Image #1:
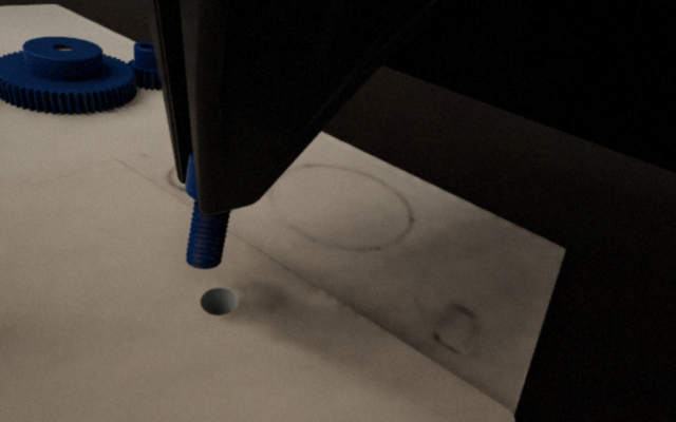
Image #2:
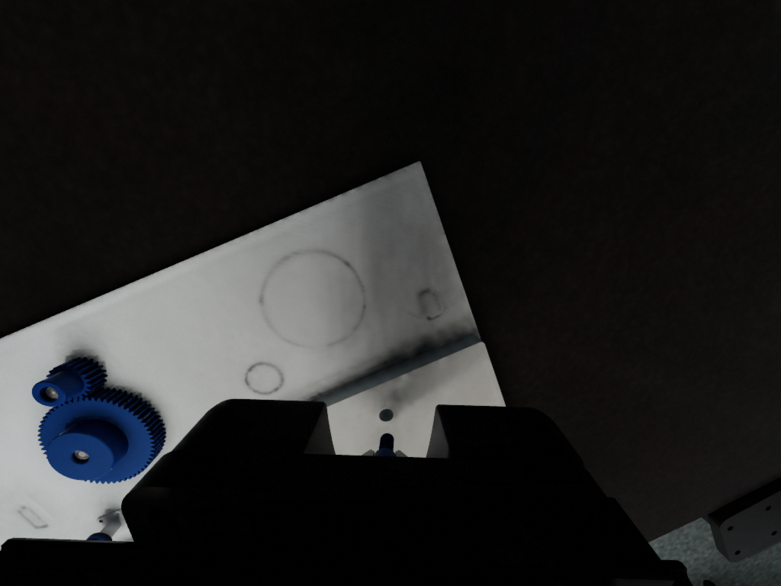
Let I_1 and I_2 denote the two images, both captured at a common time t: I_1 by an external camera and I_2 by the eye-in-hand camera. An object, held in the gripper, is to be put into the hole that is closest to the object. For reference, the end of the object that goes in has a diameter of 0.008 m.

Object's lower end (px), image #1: (203, 260)
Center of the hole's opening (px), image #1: (219, 300)
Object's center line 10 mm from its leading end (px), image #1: (209, 222)
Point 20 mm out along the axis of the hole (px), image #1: (223, 242)
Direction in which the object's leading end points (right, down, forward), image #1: [-0.26, 0.90, 0.36]
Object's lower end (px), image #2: (387, 439)
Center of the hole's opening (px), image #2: (386, 415)
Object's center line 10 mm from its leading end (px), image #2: (386, 450)
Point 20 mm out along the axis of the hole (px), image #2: (389, 439)
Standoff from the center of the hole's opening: 15 mm
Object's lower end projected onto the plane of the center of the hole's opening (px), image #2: (385, 421)
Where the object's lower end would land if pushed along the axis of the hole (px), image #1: (202, 303)
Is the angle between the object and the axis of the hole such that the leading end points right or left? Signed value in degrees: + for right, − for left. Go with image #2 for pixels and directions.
8
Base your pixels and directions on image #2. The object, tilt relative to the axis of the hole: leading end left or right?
Right
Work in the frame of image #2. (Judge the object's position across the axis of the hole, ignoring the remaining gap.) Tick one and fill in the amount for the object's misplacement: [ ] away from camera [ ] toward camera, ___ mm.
Away from camera, 4 mm
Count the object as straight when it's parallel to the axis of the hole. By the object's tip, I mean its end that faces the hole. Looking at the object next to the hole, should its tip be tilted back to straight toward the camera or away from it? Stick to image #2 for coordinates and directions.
Its tip should be tilted back toward the camera.
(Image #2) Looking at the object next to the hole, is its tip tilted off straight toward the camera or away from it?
Its tip is tilted off away from the camera.
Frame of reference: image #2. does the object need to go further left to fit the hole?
no
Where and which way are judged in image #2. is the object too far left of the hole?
yes
